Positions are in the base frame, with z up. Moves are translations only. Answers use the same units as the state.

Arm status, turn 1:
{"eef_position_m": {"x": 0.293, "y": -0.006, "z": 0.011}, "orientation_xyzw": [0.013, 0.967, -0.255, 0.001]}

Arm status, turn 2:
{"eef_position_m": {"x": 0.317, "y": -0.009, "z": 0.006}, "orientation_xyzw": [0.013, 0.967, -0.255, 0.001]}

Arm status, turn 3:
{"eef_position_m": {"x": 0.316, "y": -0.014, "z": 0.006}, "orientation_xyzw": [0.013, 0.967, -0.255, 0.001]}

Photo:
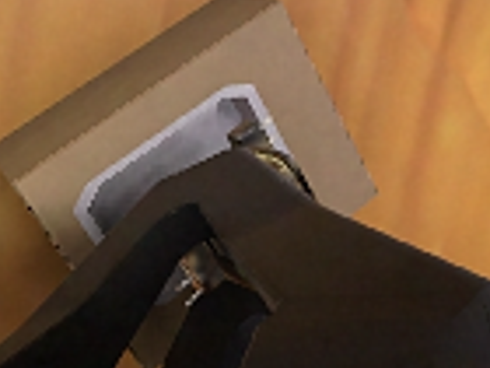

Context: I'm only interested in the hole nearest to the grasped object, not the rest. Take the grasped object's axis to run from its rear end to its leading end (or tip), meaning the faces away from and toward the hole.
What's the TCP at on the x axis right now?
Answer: 0.316
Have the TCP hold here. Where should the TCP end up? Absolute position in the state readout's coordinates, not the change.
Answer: {"x": 0.316, "y": -0.014, "z": 0.006}
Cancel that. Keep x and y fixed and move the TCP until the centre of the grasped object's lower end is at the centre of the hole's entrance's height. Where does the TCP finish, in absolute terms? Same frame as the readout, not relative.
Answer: {"x": 0.316, "y": -0.014, "z": -0.008}
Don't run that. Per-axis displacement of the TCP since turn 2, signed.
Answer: {"x": -0.001, "y": -0.005, "z": 0.000}
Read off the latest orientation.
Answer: [0.013, 0.967, -0.255, 0.001]
